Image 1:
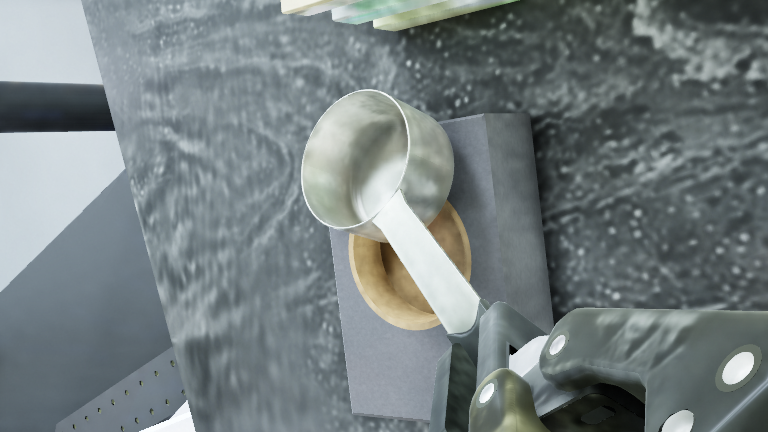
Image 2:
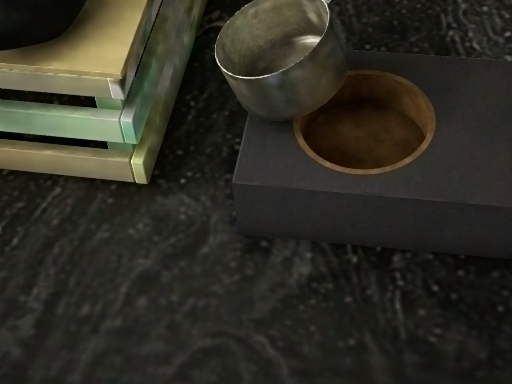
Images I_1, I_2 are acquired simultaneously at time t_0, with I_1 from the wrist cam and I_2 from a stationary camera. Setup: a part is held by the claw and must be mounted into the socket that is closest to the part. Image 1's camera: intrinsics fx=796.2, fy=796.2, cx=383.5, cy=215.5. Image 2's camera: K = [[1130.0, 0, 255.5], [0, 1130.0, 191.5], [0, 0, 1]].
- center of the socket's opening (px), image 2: (363, 119)
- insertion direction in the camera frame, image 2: [0.07, 0.63, 0.77]
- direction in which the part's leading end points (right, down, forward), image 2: [0.38, 0.61, 0.69]
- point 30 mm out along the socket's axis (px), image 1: (347, 269)
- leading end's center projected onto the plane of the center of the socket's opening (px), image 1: (418, 176)
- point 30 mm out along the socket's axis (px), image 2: (364, 58)
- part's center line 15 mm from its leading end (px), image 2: (280, 50)
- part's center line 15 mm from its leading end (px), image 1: (372, 166)
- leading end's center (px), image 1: (402, 178)
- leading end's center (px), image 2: (296, 80)
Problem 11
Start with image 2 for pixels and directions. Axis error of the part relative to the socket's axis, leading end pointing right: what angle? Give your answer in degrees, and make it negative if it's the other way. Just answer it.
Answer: 18.2
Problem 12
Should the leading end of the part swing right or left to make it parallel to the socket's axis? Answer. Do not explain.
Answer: left
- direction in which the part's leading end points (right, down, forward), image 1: [0.63, 0.21, 0.74]
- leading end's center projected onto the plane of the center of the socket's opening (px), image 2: (297, 96)
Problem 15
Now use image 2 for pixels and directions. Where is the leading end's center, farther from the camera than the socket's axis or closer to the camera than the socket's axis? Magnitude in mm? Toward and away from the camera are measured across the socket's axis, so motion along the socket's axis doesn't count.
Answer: 12.5 mm farther
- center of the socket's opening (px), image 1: (406, 255)
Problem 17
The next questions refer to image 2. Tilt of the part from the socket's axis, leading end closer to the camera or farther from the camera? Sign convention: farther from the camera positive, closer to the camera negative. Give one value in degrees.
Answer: -1.7
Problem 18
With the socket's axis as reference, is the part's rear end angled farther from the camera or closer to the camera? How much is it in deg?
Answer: 1.7° farther
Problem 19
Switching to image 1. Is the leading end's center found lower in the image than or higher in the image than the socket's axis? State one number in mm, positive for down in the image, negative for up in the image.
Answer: -24.5
